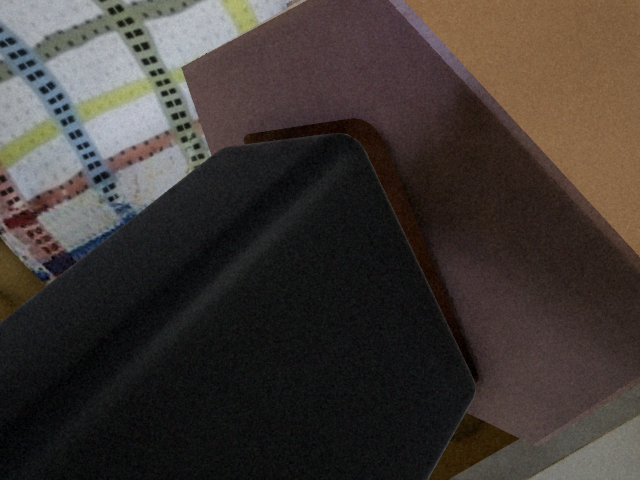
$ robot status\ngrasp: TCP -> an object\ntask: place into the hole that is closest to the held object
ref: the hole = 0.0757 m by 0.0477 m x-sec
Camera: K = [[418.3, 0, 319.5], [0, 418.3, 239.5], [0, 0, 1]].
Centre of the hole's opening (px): (360,261)
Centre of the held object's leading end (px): (357,265)
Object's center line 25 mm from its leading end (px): (290,343)
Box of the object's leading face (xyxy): [230, 126, 481, 383]
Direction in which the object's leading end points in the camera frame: [0.62, -0.66, 0.43]
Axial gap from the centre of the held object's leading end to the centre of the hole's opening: 3 mm
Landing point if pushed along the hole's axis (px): (365,256)
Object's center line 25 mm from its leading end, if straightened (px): (286,339)
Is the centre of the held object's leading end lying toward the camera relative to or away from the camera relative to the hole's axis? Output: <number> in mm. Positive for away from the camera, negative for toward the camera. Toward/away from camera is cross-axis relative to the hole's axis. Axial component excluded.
-4
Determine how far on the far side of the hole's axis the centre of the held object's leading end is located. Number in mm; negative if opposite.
-4
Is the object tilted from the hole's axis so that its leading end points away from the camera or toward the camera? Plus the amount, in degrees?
Toward, 0.7 degrees
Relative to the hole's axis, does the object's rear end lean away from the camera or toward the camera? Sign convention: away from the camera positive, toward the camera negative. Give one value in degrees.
0.7
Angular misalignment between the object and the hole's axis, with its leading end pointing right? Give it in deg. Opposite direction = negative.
-2.6
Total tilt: 2.7 degrees
